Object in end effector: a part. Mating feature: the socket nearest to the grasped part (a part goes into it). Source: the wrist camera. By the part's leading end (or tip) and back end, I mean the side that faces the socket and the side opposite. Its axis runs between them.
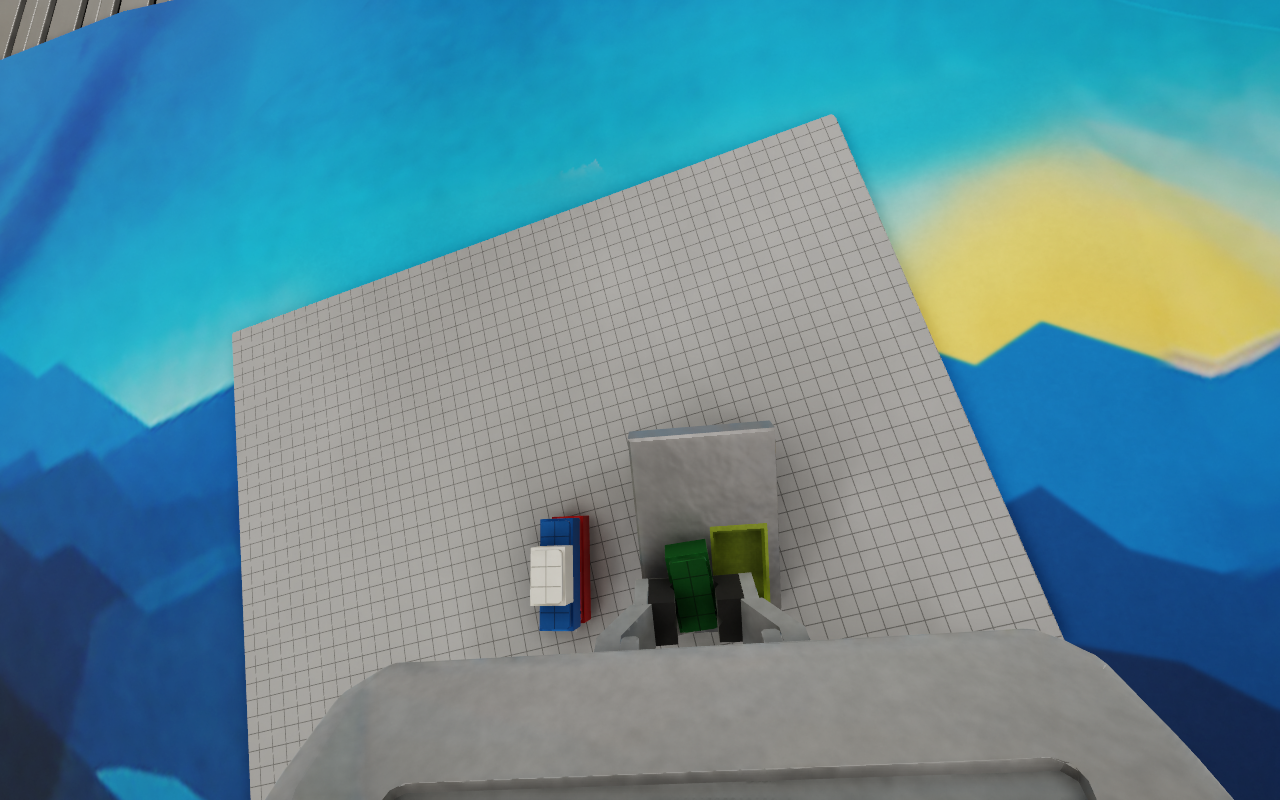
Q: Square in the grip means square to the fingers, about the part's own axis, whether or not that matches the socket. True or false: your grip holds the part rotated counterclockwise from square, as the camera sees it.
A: True
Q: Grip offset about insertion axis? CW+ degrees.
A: -6°
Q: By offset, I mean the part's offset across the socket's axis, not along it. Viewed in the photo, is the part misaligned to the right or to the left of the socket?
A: Left
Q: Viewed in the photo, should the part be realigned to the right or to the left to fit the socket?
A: Right
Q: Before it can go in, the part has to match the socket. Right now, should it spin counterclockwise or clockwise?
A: clockwise
